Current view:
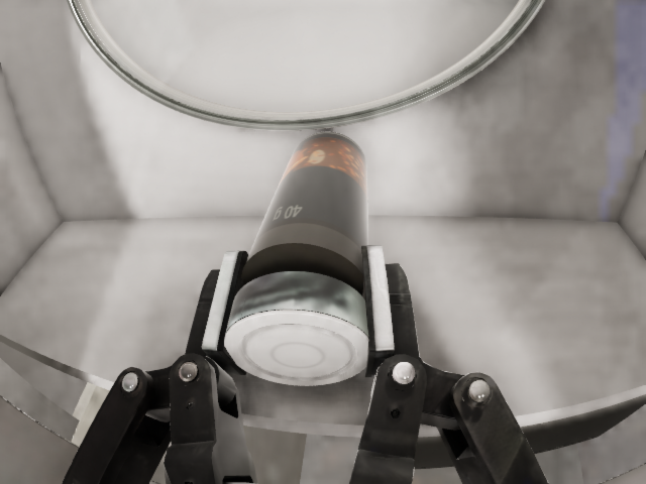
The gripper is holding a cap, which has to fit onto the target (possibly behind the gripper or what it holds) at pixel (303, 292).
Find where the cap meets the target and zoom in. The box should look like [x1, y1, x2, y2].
[190, 190, 400, 400]
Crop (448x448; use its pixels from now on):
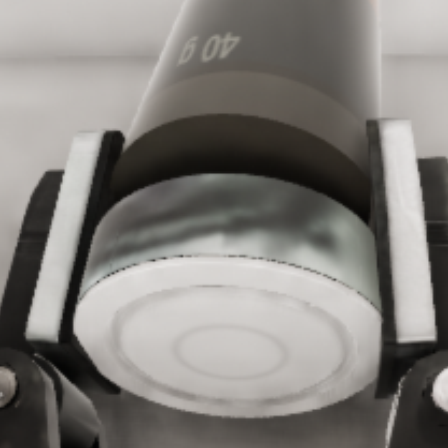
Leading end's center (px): [236, 274]
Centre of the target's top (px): [243, 219]
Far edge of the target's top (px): [229, 294]
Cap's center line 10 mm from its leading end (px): [231, 336]
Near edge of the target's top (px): [263, 116]
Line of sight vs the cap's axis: 55°
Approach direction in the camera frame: [0.11, -0.64, 0.76]
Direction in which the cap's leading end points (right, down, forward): [0.02, -0.65, 0.76]
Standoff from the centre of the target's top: 9.3 mm
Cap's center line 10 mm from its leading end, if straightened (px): [224, 335]
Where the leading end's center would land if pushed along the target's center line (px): [245, 223]
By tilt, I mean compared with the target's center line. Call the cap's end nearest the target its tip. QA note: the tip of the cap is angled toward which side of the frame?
Left
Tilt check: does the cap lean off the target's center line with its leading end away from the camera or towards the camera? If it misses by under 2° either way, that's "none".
none
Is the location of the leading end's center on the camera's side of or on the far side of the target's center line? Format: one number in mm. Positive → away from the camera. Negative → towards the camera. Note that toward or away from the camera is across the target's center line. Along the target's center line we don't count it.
0.9
